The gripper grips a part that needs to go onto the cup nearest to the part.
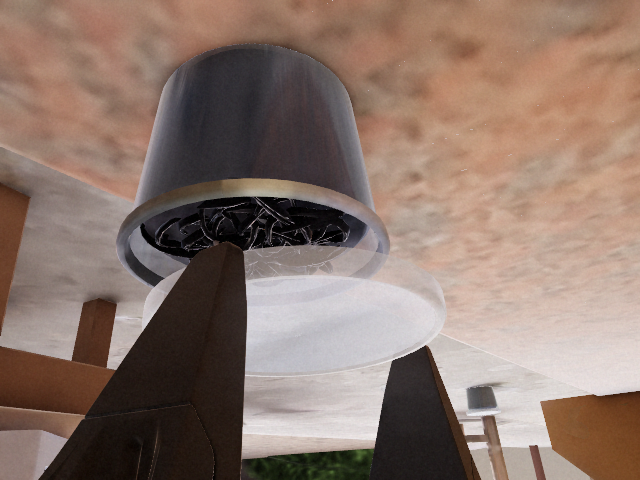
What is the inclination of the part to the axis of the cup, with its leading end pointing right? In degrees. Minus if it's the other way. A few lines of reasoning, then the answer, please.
Leading end at (296, 317)
10 mm back along its center line: (298, 351)
If it were straight, that would be at (298, 352)
The difference has a component of 0.1 px left
At about 3.65 px/mm, that's 0.1 / 3.65 = 0.0 mm
Its tail end leans asin(0.0 / 10) = 0° that way
=> 0

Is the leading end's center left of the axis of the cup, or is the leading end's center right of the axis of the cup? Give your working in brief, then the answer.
Leading end at (296, 317), cup at (257, 263)
Gap along the axis ≈ 16.8 mm
Pushed straight on, it lands at (294, 263)
Its miss has a component of 36.9 px right
Scale that way ≈ 3.36 px/mm
Offset = 36.9 / 3.36 = 11.0 mm
=> Right

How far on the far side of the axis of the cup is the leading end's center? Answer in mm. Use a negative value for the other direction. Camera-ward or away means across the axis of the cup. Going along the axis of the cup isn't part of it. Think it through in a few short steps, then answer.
Leading end at (296, 317), cup at (257, 263)
Gap along the axis ≈ 16.8 mm
Pushed straight on, it lands at (294, 263)
Its miss has a component of 0.1 px farther from the camera
Scale that way ≈ 1.39 px/mm
Offset = 0.1 / 1.39 = 0.1 mm
=> +0.1

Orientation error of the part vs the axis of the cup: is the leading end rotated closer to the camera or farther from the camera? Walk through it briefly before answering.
If it were straight, the part would be seen about 72° from end-on
It's seen about 69° from end-on
Its tail end leans 72 - 69 = 3° closer to the camera, so its leading end points farther from the camera
=> Farther
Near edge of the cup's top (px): (250, 190)
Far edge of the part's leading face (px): (293, 359)
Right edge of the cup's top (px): (389, 261)
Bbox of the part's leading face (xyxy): [144, 245, 443, 359]
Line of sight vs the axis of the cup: 65°
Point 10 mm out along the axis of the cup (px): (257, 295)
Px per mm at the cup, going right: 3.4
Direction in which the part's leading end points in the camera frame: [-0.06, -0.86, 0.50]
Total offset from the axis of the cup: 11.0 mm
